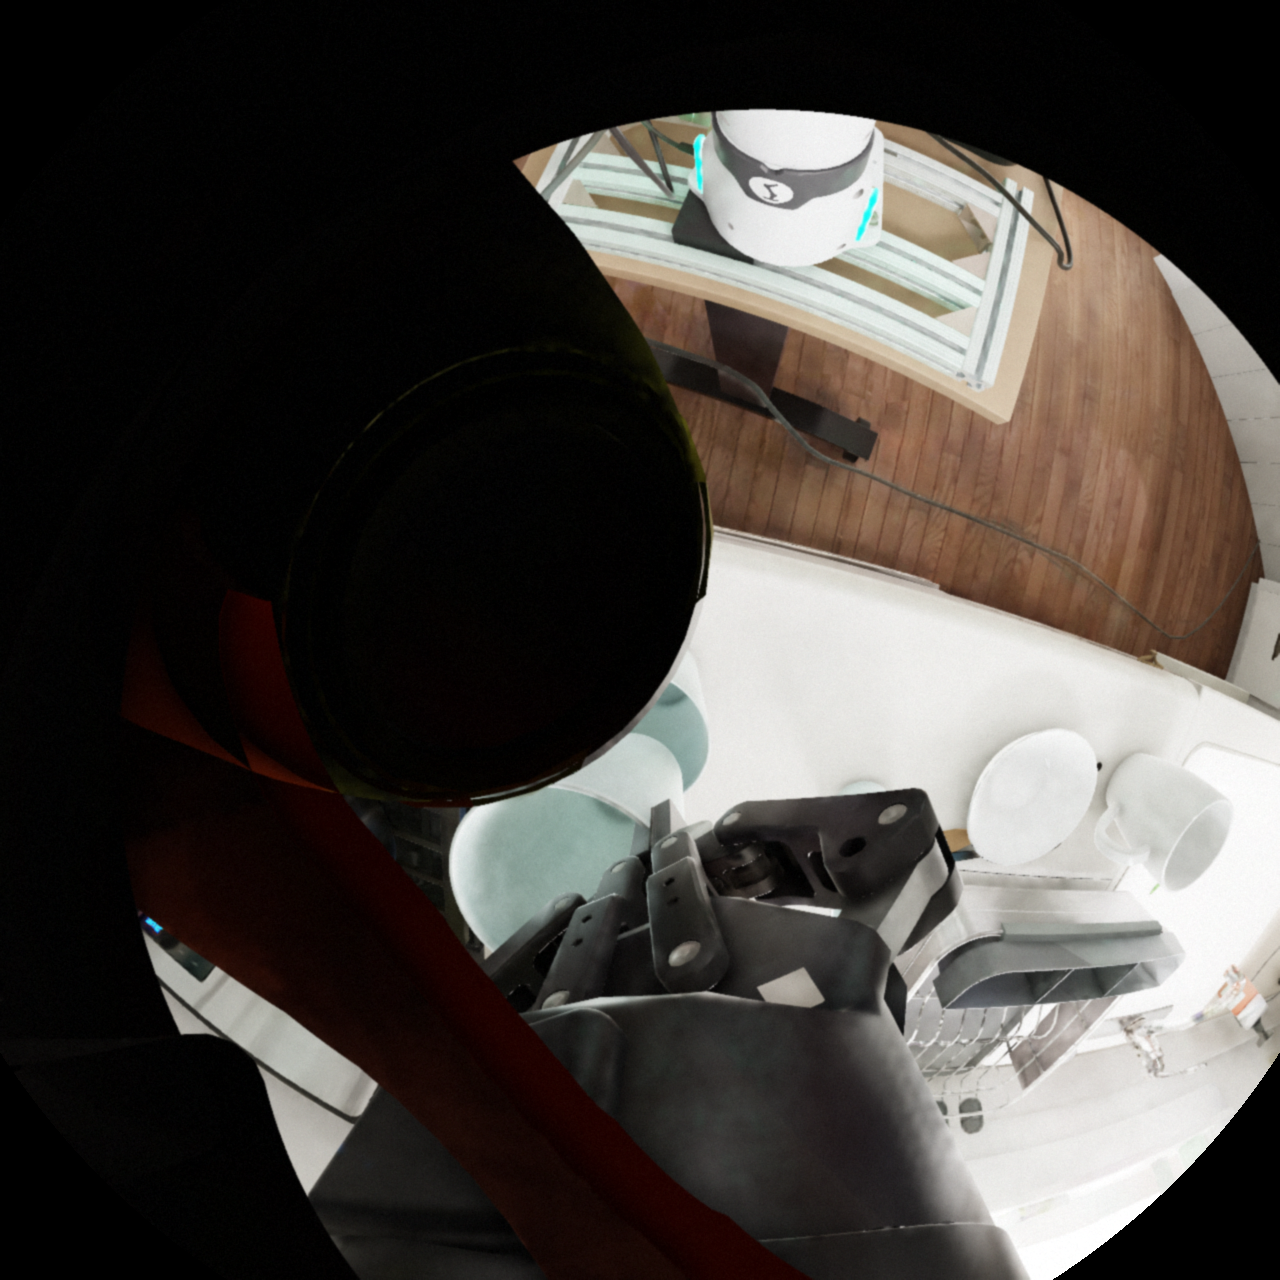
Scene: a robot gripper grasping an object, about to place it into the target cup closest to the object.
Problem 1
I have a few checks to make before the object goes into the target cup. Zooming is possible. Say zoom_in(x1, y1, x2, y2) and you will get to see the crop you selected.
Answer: zoom_in(280, 590, 800, 1110)
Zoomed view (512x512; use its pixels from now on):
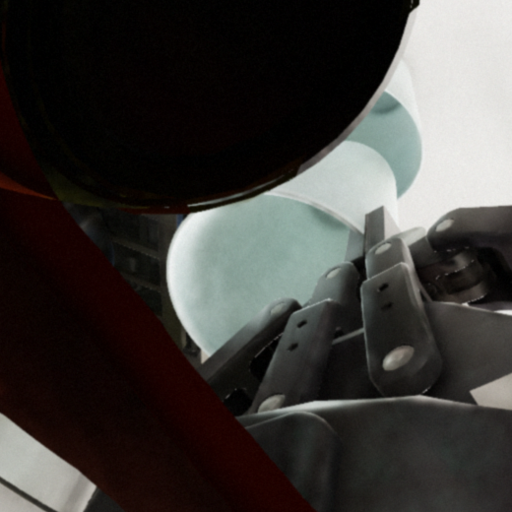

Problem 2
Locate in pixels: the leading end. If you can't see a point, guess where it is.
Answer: (348, 186)

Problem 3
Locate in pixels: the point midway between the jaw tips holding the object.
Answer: (382, 235)

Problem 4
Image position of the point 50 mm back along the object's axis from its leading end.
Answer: (328, 219)

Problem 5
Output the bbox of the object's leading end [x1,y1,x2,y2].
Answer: [302, 140, 396, 229]

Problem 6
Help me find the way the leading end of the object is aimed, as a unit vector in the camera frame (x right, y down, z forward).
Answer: [0.18, -0.08, 0.98]

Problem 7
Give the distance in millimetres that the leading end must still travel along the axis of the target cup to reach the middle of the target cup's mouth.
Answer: 8.0 mm

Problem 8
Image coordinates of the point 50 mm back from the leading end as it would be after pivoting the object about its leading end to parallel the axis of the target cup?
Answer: (330, 234)

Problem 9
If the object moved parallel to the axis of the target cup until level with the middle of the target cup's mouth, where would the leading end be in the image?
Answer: (350, 179)

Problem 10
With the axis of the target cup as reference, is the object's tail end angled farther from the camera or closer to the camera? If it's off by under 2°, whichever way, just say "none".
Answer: closer

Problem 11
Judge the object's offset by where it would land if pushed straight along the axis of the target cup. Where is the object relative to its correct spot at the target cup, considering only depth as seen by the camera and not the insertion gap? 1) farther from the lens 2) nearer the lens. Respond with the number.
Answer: 1

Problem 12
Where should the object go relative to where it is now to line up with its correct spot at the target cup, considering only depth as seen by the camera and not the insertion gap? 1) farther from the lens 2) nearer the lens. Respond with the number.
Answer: 2
